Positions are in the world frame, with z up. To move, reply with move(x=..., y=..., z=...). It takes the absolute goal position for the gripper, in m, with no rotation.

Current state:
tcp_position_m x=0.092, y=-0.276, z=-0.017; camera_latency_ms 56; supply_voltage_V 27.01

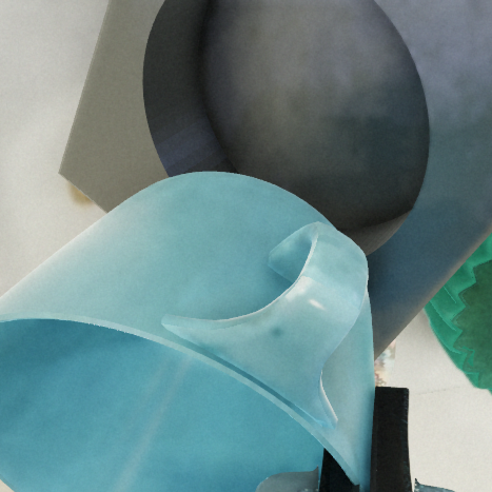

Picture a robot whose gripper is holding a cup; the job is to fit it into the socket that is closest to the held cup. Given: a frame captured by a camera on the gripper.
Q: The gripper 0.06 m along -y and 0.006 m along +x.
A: move(x=0.098, y=-0.336, z=-0.017)
